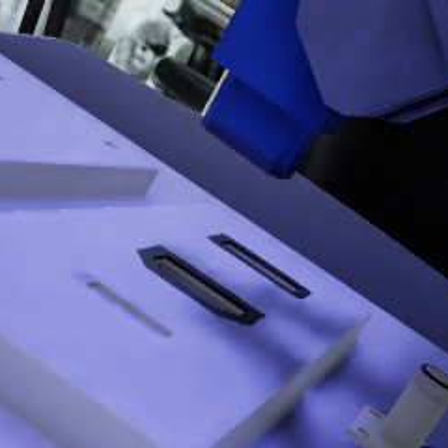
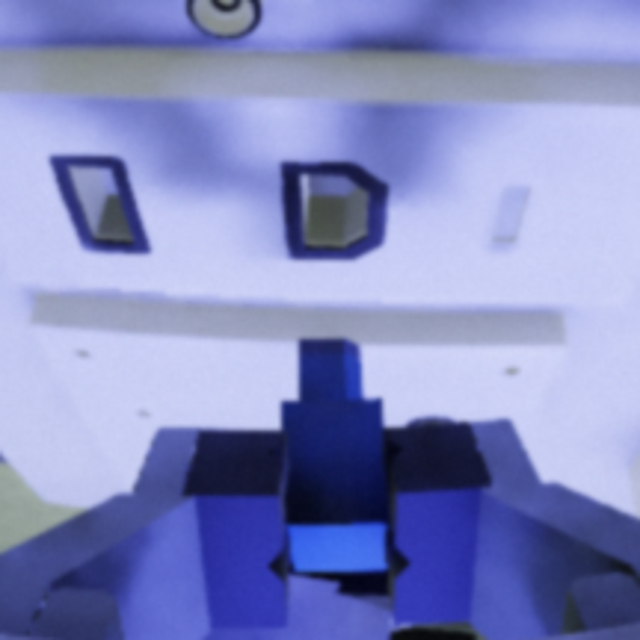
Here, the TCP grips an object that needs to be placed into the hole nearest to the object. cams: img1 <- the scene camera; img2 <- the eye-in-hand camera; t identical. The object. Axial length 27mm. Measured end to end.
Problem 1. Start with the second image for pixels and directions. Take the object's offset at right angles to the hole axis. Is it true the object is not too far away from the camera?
No

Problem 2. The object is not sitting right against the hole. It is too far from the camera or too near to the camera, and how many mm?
Too far from the camera, by 4.5 mm.

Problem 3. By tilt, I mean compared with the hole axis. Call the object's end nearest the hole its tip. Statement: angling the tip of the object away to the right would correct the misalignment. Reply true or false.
true

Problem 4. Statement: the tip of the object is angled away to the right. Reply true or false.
false

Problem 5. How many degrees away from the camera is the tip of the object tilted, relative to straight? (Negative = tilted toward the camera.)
2°

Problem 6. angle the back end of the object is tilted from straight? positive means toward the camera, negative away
+2°
